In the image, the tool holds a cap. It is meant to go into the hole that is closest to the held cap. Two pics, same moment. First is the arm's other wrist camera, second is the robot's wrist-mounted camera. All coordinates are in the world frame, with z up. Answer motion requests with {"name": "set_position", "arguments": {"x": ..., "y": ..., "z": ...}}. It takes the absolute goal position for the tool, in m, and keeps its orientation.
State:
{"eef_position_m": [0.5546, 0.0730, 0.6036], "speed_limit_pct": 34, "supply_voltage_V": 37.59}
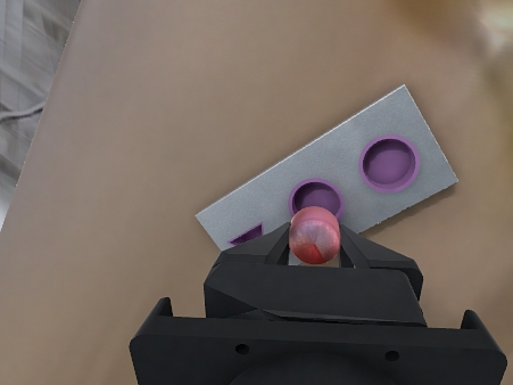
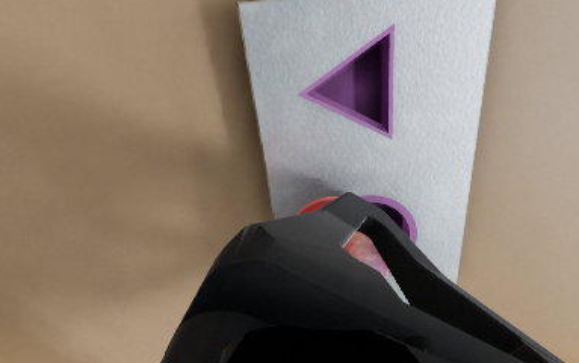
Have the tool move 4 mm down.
{"name": "set_position", "arguments": {"x": 0.5546, "y": 0.0730, "z": 0.5996}}

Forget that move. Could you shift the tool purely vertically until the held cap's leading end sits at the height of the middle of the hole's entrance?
{"name": "set_position", "arguments": {"x": 0.5546, "y": 0.0730, "z": 0.5967}}
